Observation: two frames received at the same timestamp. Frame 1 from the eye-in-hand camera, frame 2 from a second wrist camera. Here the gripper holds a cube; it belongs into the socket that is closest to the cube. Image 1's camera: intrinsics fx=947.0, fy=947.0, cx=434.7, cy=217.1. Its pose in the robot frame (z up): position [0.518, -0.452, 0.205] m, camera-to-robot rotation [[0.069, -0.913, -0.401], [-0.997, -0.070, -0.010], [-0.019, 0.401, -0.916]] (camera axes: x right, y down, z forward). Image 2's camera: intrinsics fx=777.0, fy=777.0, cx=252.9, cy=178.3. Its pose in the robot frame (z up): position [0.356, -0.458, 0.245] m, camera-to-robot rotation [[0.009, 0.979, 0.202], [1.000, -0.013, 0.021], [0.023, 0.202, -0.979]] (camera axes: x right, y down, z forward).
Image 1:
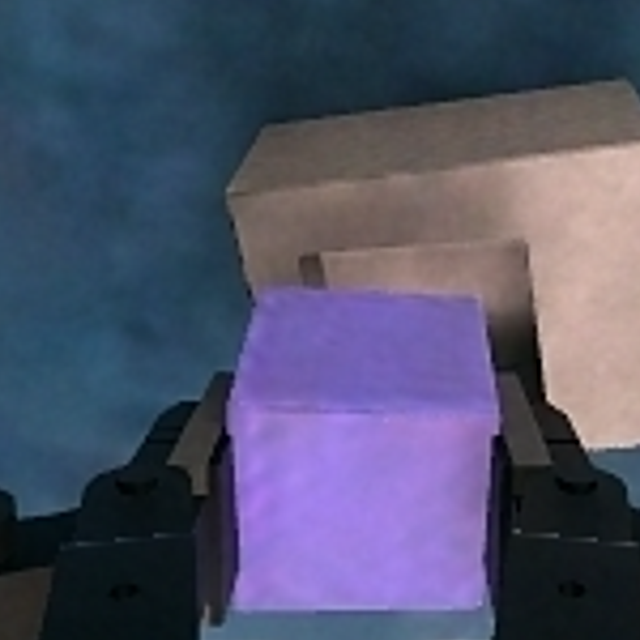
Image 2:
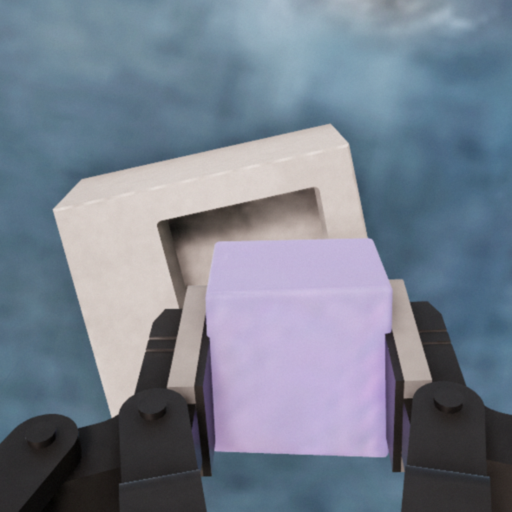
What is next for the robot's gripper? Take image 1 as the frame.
Swing the cube's tail end 3.6 degrees to the left, pivoting on its leading end. Roll it 10.4 degrees anticlockwise, as seen from its tail end. Shift the cube 9.7 mm to the right. Then guide it straight in.
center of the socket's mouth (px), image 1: [425, 340]
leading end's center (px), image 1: [368, 377]
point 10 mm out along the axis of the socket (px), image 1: [424, 368]
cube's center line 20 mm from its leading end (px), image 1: [366, 449]
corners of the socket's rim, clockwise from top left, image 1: [293, 256], [527, 228], [548, 419], [334, 441]
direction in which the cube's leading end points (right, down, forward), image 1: [-0.04, -0.40, 0.91]
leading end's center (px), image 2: [295, 309]
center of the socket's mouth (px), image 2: [254, 278]
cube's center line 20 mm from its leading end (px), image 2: [296, 343]
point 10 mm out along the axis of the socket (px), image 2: [255, 291]
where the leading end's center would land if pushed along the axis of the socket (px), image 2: [290, 286]
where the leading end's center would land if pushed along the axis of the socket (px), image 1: [376, 327]
